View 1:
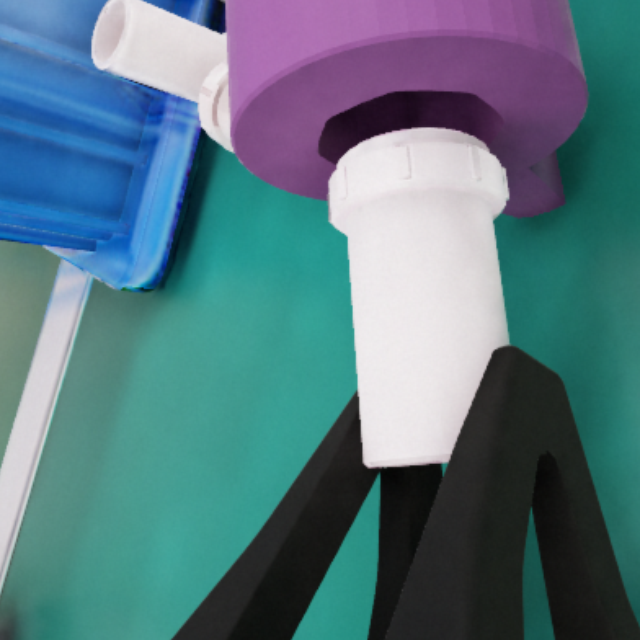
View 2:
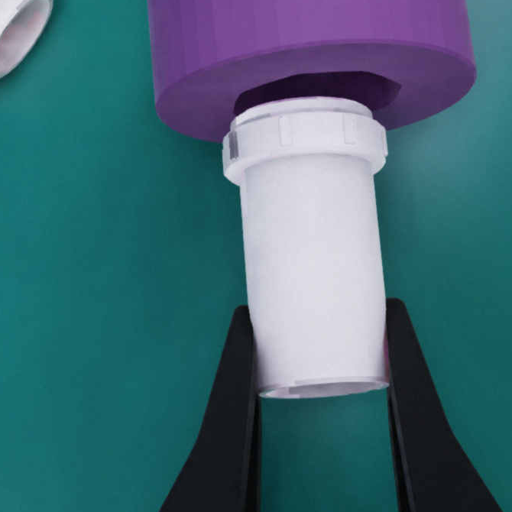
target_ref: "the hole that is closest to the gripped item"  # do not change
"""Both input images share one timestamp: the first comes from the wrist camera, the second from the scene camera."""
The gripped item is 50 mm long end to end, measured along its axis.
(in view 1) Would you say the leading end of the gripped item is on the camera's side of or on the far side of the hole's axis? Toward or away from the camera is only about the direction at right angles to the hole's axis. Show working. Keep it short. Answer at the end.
View 1: leading end at (412, 160), hole at (409, 137)
View 2: leading end at (301, 118), hole at (316, 99)
Let g be the gap along the axis, d the offset away from view 1's camera, and s the offset to the right in view 1
s ≈ 0.0 mm
In view 1 it looks 4.0 mm out along the axis: 0.9 g + 0.44 d = 4.0
In view 2 it looks -3.3 mm across the axis (right is positive): -0.64 d + 0.77 s = -3.3
Solving: g = 1.9 mm, d = 5.2 mm
=> Far side
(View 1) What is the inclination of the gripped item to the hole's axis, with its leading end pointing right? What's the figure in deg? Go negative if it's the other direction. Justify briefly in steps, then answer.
Leading end at (412, 160)
50 mm back along its center line: (443, 458)
If it were straight, that would be at (450, 457)
The difference has a component of 6.4 px left
At about 6.54 px/mm, that's 6.4 / 6.54 = 1.0 mm
Its back end leans asin(1.0 / 50) = 1° that way, so its leading end points right
=> 1
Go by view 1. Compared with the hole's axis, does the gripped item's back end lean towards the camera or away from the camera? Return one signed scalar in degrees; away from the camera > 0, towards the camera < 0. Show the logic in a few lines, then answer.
If it were straight, the gripped item would be seen about 65° from end-on
It's seen about 66° from end-on
Its back end leans 66 - 65 = 1° away from the camera, so its leading end points towards the camera
=> 1
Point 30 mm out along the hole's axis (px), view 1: (431, 310)
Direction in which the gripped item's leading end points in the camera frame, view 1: [-0.08, -0.95, 0.31]
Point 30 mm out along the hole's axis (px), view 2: (334, 258)
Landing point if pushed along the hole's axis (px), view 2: (299, 108)
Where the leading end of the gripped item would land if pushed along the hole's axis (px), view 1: (411, 150)
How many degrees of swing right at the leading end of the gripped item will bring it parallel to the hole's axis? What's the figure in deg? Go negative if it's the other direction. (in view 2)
-1
